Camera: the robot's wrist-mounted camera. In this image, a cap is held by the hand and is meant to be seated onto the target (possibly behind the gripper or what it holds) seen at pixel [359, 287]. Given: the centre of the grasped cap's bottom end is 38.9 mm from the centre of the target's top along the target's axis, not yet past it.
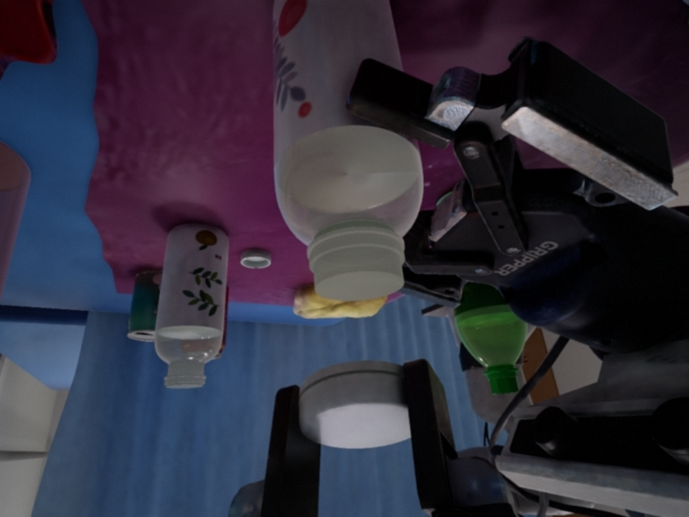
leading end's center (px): [360, 390]
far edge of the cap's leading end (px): [362, 414]
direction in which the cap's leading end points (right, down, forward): [-0.04, -0.73, 0.69]
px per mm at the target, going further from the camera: 0.8
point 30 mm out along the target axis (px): [366, 366]
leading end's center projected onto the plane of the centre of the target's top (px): [351, 277]
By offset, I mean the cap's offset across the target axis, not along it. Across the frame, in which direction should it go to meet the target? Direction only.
right
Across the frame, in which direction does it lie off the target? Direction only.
left
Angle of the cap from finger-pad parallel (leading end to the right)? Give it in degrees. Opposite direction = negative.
-2
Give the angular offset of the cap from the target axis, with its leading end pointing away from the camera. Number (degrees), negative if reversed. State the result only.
20
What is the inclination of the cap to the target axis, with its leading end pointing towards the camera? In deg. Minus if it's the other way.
-20
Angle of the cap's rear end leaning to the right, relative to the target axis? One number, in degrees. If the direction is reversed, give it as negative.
0
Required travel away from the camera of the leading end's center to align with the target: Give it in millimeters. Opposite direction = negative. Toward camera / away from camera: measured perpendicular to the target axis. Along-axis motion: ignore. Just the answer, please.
12.0
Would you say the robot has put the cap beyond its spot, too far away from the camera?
No
